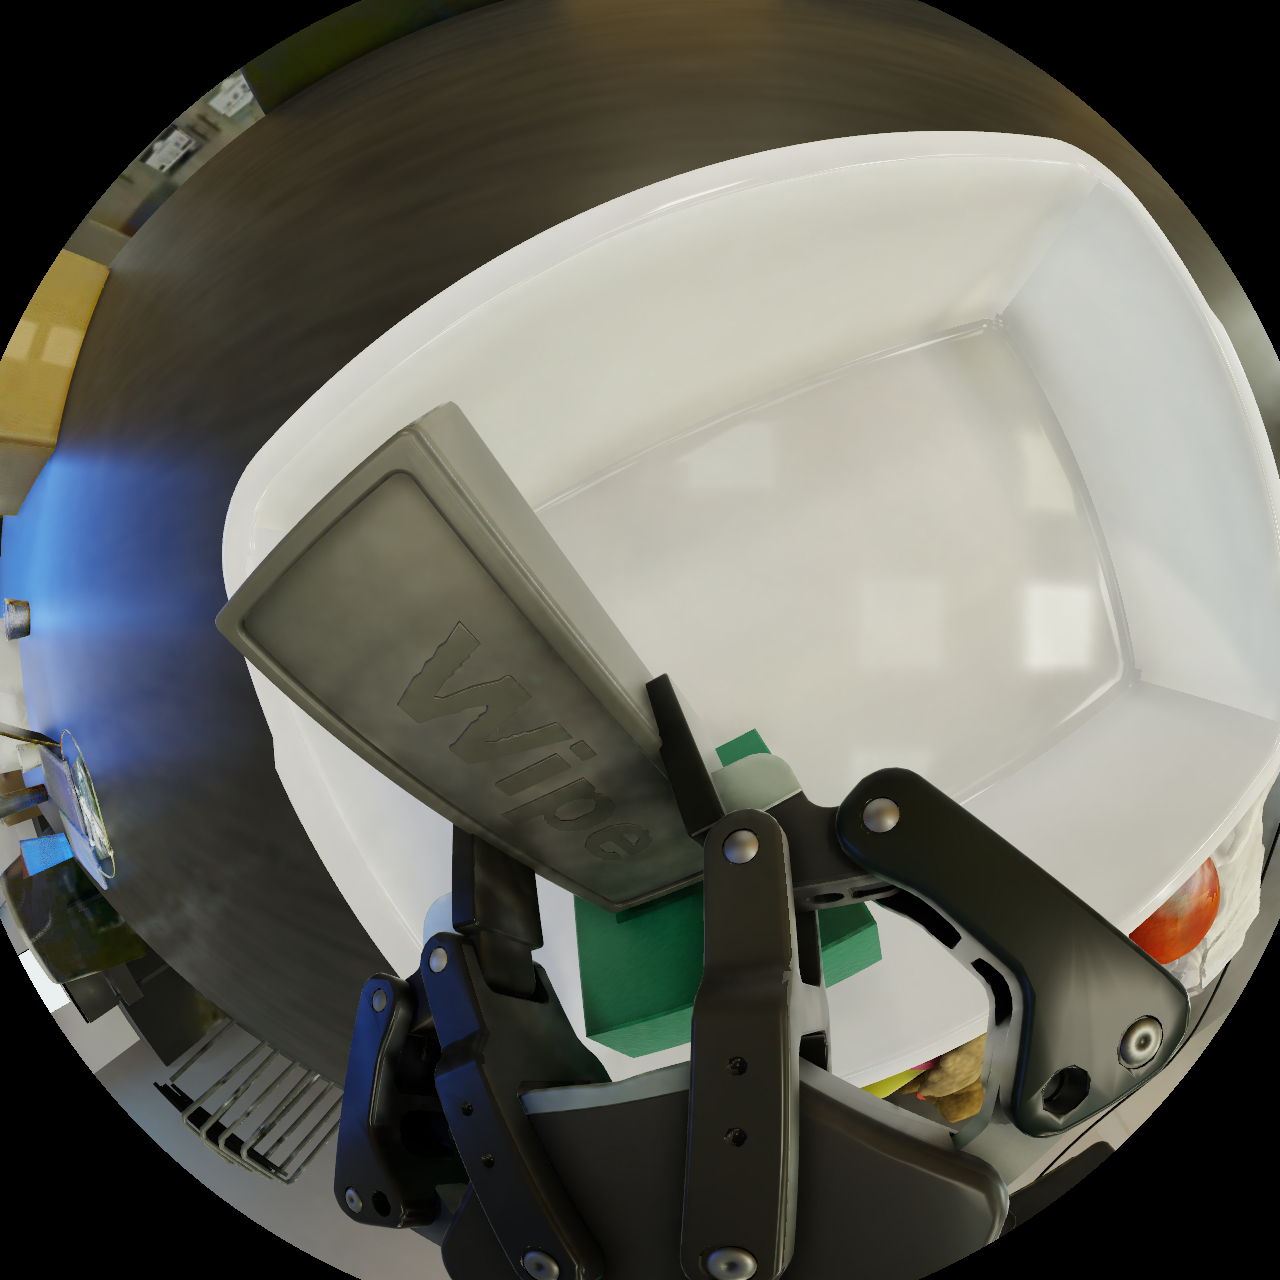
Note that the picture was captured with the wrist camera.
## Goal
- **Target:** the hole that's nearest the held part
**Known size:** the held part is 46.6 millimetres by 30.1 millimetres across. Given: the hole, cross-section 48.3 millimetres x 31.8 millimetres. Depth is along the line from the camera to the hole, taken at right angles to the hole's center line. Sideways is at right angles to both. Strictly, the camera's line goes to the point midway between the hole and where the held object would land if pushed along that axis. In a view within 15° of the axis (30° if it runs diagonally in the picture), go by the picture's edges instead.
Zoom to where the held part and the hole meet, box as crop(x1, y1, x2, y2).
crop(90, 290, 860, 1060)
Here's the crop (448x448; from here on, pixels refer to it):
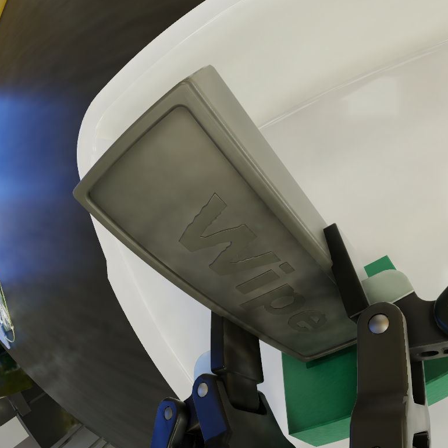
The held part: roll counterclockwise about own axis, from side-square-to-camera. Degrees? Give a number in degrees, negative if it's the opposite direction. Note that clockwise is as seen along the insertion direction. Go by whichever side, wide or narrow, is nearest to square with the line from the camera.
-30
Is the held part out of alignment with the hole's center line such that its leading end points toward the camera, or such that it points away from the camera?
Away
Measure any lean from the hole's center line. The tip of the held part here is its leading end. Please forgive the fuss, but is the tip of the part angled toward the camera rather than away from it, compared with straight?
No
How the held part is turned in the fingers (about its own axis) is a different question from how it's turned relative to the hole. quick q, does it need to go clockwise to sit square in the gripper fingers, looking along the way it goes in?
no
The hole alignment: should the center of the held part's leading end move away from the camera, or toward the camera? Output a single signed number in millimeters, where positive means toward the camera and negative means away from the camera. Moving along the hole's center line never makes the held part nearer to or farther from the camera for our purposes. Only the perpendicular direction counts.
-0.4
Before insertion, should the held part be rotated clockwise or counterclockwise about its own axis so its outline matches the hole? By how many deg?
Counterclockwise, 4 deg
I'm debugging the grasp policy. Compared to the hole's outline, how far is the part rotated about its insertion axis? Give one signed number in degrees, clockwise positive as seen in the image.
4°
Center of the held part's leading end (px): x=338, y=323
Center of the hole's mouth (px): x=343, y=329
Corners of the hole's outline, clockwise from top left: x=300, y=325, x=375, y=290, x=395, y=331, x=306, y=369
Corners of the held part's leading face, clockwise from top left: x=296, y=316, x=370, y=282, x=388, y=329, x=304, y=363
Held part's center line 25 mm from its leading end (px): x=314, y=303
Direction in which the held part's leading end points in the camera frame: [0.47, 0.67, 0.58]
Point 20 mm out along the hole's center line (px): x=328, y=307
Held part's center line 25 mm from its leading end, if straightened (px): x=317, y=293
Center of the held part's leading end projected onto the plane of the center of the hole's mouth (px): x=343, y=330
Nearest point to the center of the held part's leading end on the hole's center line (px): x=338, y=322
